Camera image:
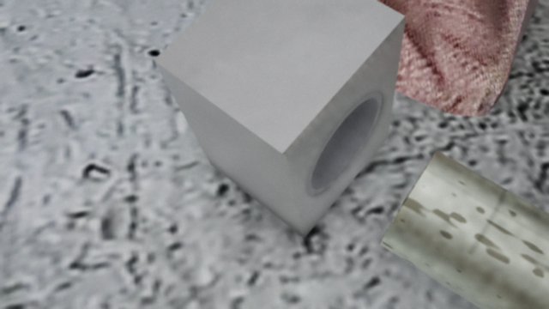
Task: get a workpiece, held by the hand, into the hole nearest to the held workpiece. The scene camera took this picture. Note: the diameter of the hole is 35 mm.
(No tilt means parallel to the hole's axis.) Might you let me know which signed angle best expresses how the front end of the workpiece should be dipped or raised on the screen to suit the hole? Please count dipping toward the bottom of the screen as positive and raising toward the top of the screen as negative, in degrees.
-4°

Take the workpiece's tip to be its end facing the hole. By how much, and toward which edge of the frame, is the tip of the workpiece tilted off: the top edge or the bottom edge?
4° toward the bottom edge

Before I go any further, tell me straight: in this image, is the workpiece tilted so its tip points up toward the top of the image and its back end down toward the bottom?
No

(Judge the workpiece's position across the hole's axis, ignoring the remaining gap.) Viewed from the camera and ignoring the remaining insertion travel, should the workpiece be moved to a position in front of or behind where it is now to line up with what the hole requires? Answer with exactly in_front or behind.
in_front

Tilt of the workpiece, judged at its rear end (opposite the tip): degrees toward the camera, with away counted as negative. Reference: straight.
-6°

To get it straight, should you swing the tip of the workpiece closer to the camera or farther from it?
farther

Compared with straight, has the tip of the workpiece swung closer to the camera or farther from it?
closer

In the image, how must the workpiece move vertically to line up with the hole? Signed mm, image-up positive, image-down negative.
+2.5 mm

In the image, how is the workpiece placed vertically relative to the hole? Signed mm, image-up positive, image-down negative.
-2.5 mm

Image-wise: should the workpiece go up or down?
Up
